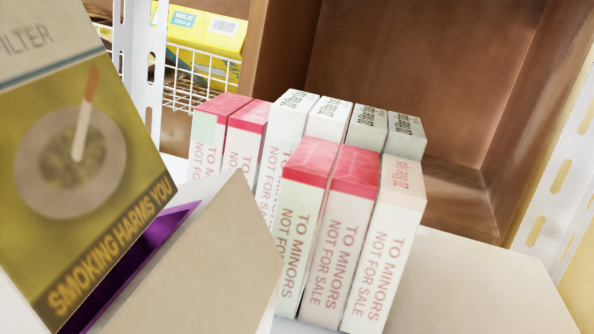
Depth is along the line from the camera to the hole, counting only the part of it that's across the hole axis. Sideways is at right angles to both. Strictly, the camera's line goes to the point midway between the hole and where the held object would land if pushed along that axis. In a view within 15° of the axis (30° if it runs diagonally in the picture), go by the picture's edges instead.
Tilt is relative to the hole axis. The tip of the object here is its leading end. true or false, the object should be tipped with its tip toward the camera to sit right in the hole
true

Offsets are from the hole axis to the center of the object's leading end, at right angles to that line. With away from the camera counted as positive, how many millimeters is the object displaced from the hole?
-4.9 mm
